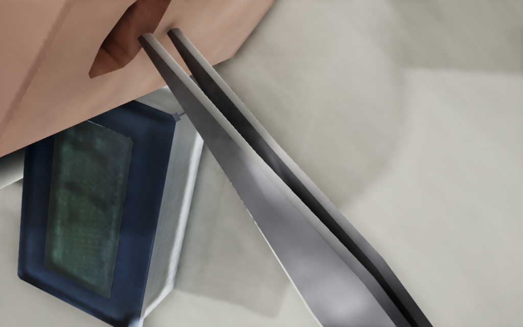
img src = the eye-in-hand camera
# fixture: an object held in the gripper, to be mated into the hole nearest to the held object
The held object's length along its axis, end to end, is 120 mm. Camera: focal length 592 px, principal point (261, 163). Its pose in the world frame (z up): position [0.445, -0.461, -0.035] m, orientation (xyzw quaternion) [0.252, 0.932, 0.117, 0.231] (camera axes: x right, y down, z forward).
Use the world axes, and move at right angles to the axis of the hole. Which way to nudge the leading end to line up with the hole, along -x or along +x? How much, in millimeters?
0 mm
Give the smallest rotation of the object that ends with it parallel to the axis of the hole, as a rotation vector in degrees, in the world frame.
[-4, -1, 9]
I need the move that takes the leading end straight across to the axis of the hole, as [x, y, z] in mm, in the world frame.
[-0.4, -0.1, 5.6]
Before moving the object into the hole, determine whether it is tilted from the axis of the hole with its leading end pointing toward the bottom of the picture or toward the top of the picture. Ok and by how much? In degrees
up, 10°
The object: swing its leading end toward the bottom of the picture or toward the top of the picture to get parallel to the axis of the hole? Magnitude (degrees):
down, 10°
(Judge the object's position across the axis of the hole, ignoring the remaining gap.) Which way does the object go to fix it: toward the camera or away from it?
Toward the camera, 5 mm.
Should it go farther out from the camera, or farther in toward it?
Farther in toward the camera, 5 mm.
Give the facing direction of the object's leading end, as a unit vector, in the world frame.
[0.13, -0.99, -0.06]
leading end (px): (158, 33)
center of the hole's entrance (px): (130, 35)
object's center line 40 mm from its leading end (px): (366, 314)
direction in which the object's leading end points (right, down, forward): [-0.59, -0.80, 0.02]
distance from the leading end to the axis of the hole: 6 mm
